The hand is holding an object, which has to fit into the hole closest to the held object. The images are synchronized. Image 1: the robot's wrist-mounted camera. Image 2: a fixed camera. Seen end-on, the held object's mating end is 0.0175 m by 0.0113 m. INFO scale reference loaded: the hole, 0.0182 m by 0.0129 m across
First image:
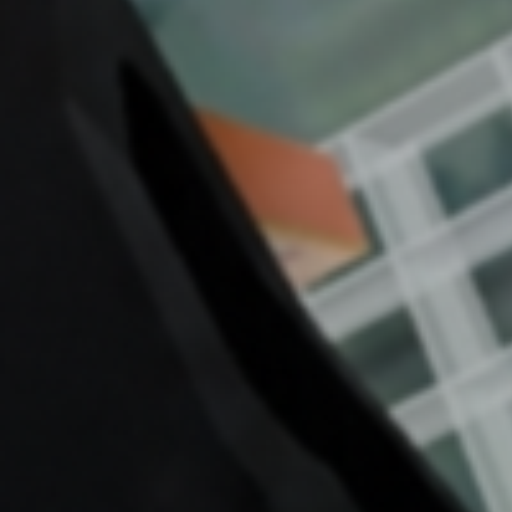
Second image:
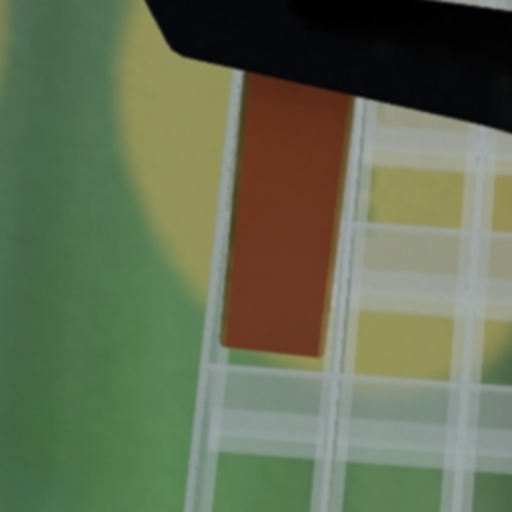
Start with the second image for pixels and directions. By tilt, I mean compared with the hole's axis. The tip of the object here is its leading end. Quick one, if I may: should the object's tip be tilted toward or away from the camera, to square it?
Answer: Away
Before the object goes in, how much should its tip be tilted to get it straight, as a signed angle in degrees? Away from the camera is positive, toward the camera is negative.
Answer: +4°
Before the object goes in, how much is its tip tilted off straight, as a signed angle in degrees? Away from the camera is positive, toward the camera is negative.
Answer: -4°
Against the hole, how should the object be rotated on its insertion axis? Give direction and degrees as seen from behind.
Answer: Anticlockwise 2°
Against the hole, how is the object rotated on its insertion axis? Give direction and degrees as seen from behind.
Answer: Clockwise 2°
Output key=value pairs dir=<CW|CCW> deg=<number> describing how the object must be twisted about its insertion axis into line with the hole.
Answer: dir=CCW deg=2
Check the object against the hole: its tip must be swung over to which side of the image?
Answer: Right
